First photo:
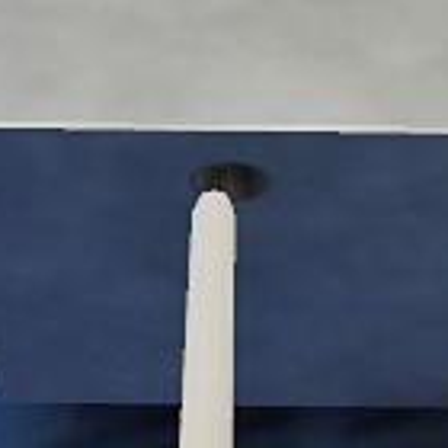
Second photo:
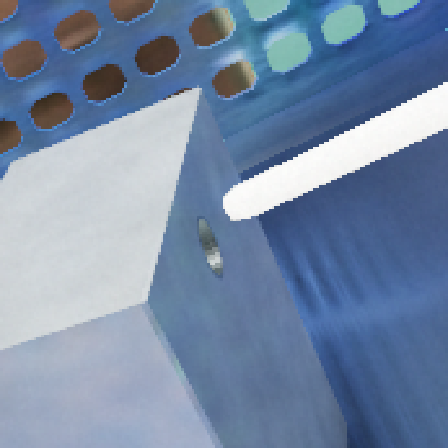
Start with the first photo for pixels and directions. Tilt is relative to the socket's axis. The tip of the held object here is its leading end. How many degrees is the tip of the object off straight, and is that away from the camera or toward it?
6°, away from the camera

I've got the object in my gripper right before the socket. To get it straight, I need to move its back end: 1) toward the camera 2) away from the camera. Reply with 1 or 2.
2

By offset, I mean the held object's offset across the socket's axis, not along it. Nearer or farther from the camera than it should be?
nearer

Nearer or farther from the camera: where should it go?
farther

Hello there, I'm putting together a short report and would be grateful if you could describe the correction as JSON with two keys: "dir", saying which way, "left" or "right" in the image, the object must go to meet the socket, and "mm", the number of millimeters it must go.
{"dir": "right", "mm": 1.9}

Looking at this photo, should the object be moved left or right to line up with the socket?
It should be moved right.

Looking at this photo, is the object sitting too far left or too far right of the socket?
It's sitting too far left.
